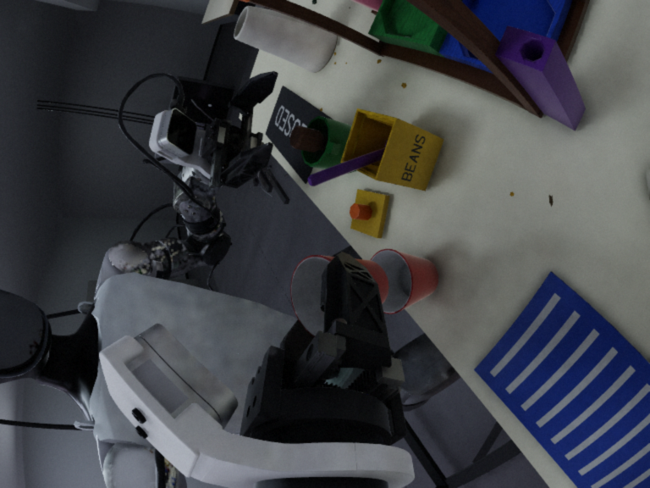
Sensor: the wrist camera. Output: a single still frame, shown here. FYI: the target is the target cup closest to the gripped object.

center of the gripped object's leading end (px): (368, 284)
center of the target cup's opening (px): (387, 281)
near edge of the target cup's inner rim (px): (411, 278)
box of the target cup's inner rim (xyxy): [366, 250, 410, 312]
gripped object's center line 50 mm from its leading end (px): (319, 299)
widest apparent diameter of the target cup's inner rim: 61 px
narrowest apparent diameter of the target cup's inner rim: 44 px
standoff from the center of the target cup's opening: 33.1 mm
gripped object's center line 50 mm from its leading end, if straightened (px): (309, 289)
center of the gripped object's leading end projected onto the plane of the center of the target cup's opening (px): (398, 280)
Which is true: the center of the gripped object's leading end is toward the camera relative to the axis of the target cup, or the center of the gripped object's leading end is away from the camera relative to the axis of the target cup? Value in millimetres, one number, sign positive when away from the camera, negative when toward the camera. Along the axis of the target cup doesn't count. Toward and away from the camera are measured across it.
-12.6
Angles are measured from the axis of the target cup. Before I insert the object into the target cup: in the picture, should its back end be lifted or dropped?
Lifted
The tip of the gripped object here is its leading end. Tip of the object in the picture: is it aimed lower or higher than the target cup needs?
higher
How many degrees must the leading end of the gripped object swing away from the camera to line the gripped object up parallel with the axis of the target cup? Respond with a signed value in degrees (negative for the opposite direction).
-10
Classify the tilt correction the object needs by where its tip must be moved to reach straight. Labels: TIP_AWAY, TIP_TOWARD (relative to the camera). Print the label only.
TIP_TOWARD
